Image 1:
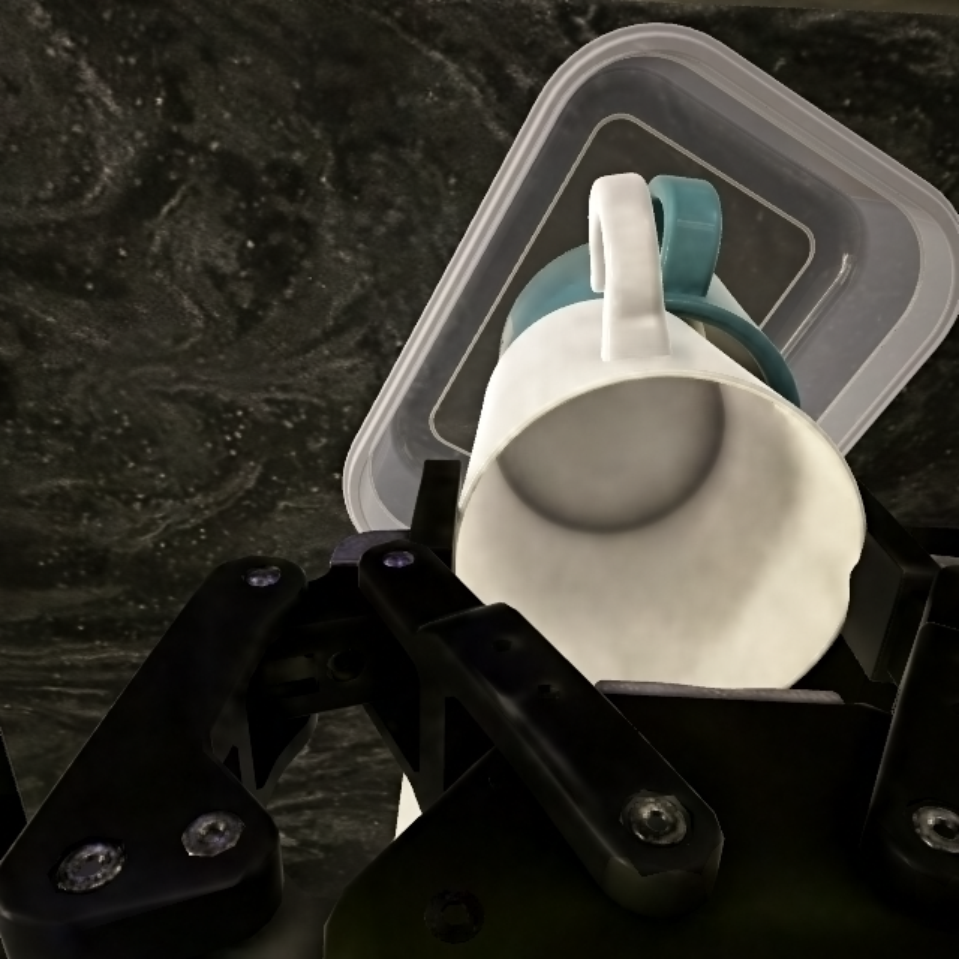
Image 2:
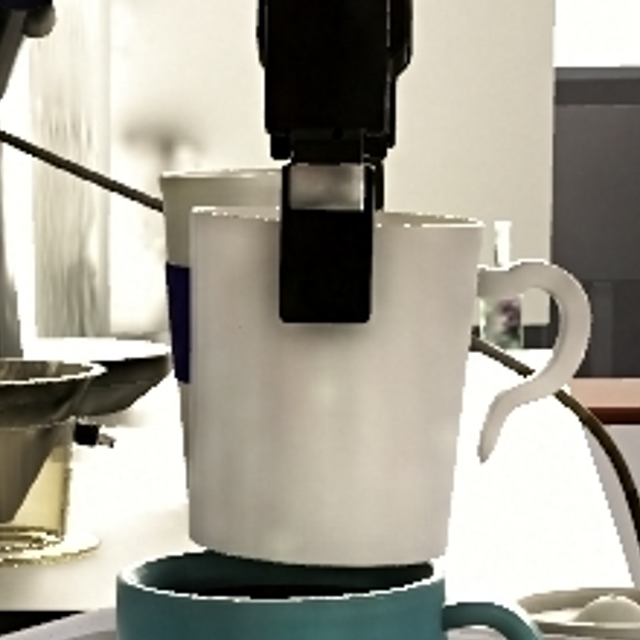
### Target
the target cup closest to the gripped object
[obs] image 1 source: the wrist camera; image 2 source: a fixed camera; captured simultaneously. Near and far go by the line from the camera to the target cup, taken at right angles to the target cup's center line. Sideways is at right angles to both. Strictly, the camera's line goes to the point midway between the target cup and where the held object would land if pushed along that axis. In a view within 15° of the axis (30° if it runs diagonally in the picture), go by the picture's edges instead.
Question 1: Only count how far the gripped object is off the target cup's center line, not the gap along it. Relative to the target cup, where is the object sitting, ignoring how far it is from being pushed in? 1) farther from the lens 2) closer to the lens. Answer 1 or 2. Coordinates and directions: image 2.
1
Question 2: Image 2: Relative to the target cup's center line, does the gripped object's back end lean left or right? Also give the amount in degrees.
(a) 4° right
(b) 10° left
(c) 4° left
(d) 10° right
a
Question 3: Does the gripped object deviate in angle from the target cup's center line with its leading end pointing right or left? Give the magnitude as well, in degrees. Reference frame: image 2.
4° left
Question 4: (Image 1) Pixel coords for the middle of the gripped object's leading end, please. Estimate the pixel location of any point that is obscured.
[604, 420]
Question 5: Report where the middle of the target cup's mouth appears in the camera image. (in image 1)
[652, 445]
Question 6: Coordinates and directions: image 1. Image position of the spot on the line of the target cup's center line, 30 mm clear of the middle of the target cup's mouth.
[671, 495]
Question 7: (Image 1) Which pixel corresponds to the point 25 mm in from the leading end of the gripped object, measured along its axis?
[615, 453]
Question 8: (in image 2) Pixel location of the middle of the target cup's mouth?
[279, 571]
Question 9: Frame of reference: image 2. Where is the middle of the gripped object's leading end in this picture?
[317, 544]
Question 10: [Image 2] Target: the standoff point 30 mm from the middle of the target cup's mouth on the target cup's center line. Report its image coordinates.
[278, 451]
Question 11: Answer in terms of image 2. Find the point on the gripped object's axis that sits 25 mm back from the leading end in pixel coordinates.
[322, 446]
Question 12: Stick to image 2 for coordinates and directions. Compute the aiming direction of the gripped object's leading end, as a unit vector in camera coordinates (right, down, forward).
[-0.04, 0.98, 0.17]
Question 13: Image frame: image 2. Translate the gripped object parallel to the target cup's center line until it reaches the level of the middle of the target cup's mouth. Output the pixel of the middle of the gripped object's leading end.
[317, 561]
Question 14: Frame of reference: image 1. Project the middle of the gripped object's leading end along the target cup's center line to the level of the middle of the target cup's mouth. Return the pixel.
[602, 414]
